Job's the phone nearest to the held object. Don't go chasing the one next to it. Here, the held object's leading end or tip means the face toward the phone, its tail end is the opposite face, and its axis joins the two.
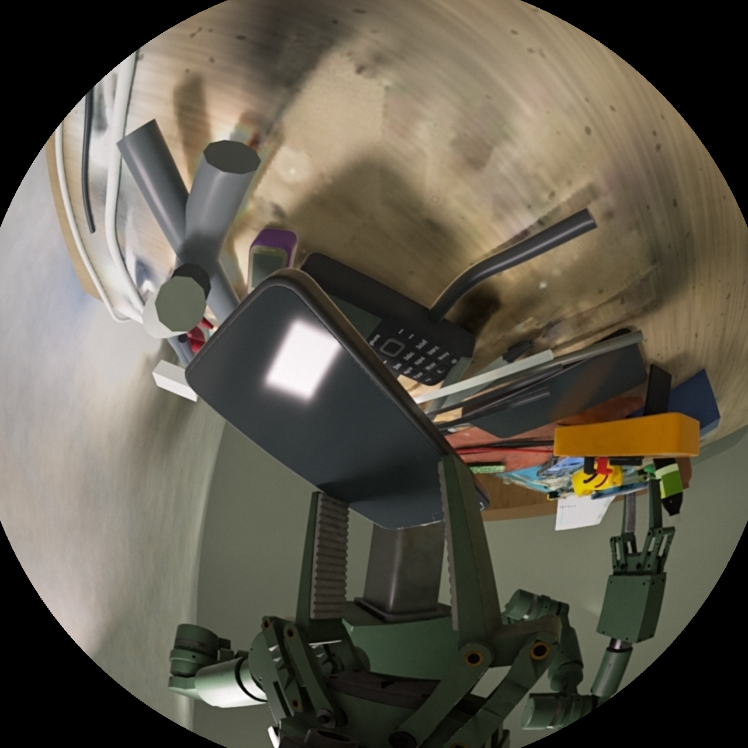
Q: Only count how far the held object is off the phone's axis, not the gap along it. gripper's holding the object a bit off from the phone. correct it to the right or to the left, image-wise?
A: to the left

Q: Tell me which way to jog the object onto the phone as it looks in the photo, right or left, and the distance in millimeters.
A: Left, 2 millimeters

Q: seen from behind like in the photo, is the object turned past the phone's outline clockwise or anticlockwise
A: clockwise

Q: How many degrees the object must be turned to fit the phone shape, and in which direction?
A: 22.2° counterclockwise

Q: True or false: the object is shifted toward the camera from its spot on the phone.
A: False

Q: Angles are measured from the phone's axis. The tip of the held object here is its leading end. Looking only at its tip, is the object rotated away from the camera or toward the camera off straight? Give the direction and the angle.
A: Away from the camera, 18.9°

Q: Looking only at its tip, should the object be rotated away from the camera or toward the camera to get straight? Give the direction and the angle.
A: Toward the camera, 18.9°

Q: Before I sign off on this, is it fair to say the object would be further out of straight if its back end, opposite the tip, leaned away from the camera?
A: No
